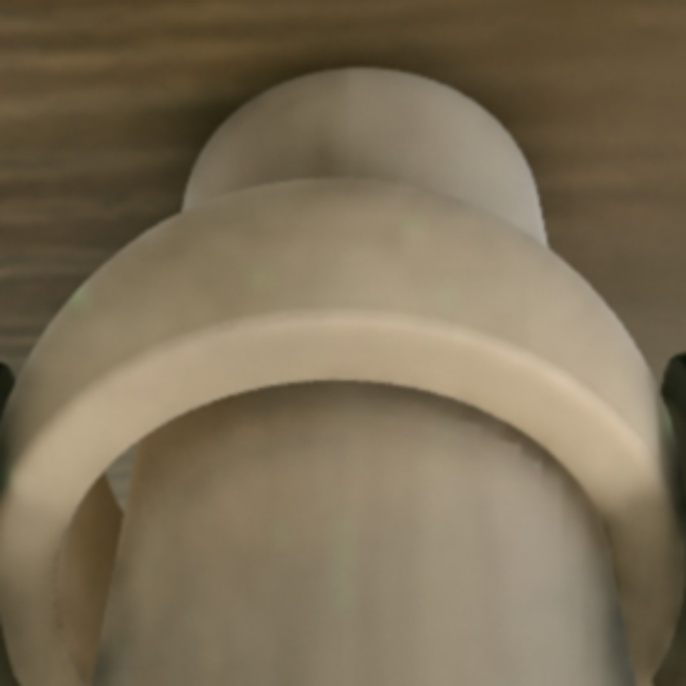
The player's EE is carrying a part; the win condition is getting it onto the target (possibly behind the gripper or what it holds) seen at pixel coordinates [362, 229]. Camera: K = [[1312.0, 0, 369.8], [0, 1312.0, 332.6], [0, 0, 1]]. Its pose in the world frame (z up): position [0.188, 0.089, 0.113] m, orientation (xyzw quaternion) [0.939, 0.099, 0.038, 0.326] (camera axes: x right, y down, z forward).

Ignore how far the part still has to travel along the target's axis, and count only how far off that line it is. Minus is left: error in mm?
-1.7 mm
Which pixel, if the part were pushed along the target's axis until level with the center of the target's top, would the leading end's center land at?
(341, 232)
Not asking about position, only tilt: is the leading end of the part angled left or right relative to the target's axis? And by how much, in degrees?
1 deg left
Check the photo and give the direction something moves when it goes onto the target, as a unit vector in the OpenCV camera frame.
[-0.01, -0.62, 0.78]
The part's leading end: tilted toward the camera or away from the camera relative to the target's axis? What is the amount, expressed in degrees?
6 deg away
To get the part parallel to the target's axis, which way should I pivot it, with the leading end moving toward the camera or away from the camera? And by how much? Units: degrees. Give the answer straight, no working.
6 deg toward
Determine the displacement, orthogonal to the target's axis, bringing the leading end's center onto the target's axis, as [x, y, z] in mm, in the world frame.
[1.6, 0.7, 0.0]
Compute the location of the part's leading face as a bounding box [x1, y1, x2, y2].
[33, 169, 638, 657]
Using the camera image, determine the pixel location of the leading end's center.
(337, 443)
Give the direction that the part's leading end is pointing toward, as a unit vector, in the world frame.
[0.01, -0.10, -0.99]
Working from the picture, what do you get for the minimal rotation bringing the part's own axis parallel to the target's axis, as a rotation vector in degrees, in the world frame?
[6, 1, 0]
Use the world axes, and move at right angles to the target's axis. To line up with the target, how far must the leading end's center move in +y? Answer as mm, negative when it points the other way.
0.7
